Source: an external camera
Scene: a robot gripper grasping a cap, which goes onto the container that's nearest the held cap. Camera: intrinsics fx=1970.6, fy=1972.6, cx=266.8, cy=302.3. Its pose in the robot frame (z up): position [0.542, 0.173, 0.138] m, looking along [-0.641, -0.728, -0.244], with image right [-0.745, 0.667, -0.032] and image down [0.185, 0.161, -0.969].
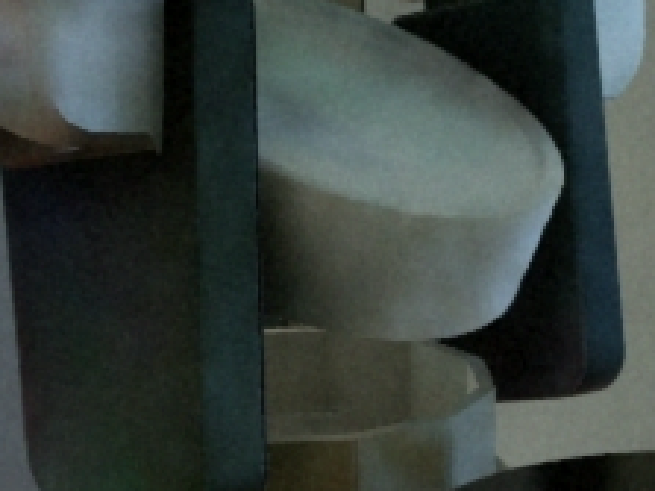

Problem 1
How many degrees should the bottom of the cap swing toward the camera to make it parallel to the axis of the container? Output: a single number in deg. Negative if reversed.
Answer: 15

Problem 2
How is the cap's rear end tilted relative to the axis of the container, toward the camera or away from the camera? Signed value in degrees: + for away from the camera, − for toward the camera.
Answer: -15
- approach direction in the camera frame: [0.03, 0.97, 0.24]
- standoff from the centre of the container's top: 15.5 mm
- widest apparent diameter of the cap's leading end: 486 px
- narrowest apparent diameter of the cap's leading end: 203 px

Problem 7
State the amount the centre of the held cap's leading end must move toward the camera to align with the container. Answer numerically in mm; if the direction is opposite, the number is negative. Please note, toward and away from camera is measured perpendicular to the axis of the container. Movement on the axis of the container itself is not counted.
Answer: 0.0
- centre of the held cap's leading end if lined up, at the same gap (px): (285,205)
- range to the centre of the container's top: 17.4 cm

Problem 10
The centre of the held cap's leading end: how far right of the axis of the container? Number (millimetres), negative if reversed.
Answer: 0.2

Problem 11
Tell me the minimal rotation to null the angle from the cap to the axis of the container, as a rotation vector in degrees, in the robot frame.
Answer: [24, 5, 0]

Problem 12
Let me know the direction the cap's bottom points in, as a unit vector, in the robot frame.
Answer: [0.09, -0.41, -0.91]

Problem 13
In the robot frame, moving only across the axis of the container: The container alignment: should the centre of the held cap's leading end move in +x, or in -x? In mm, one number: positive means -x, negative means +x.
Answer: -0.2
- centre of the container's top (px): (290,379)
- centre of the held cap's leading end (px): (287,205)
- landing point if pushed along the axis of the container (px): (292,378)

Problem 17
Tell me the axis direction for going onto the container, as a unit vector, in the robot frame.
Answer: [0.00, 0.00, -1.00]

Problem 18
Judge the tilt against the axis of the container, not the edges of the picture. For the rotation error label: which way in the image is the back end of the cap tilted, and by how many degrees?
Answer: Right, 20°

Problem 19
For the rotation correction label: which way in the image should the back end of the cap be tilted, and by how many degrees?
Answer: Left, 20°
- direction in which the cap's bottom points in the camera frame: [-0.31, 0.83, 0.46]
